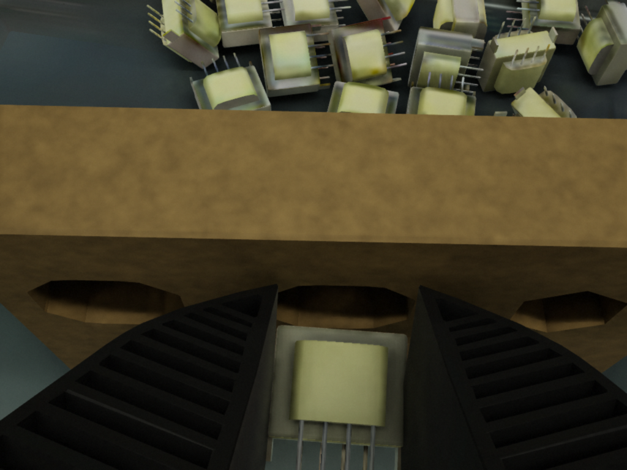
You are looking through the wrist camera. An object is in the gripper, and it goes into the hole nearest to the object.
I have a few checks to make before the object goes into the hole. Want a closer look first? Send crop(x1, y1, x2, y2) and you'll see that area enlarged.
crop(190, 170, 490, 470)
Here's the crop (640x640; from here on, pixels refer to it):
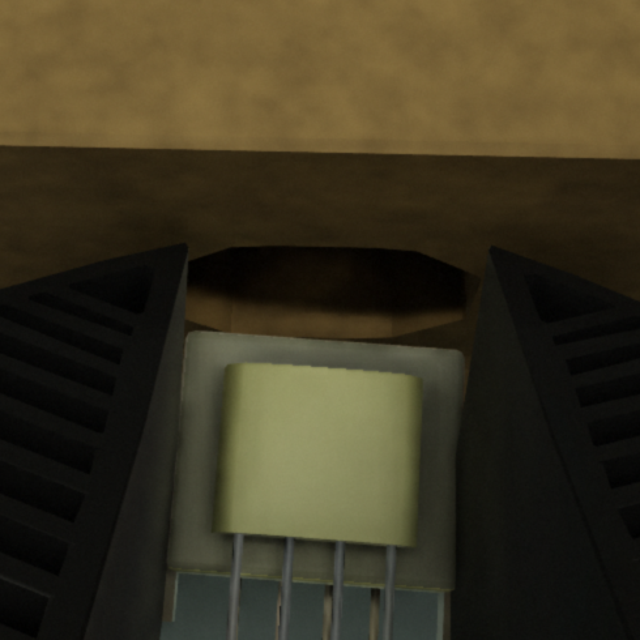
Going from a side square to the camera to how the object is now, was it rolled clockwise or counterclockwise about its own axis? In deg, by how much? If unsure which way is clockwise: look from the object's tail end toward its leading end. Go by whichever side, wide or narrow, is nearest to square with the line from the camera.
2° clockwise
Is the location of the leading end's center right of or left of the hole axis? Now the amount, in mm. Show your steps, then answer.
Leading end at (323, 347), hole at (317, 295)
Gap along the axis ≈ 3.5 mm
Pushed straight in, it lands at (323, 296)
Its miss has a component of 5.9 px right
Scale that way ≈ 15.22 px/mm
Offset = 5.9 / 15.22 = 0.4 mm
Final answer: 0.4 mm right
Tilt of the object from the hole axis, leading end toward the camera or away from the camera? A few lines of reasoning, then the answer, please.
If it were straight, the object would be seen about 71° from end-on
It's seen about 80° from end-on
Its tail end leans 80 - 71 = 9° away from the camera, so its leading end points toward the camera
Final answer: toward
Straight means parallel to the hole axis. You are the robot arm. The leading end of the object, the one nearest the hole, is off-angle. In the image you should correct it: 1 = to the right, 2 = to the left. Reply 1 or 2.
2
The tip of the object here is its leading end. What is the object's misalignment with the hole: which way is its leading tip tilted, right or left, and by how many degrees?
Right, 4 degrees
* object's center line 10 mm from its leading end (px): (313, 505)
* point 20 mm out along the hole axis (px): (317, 611)
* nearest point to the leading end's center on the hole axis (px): (317, 346)
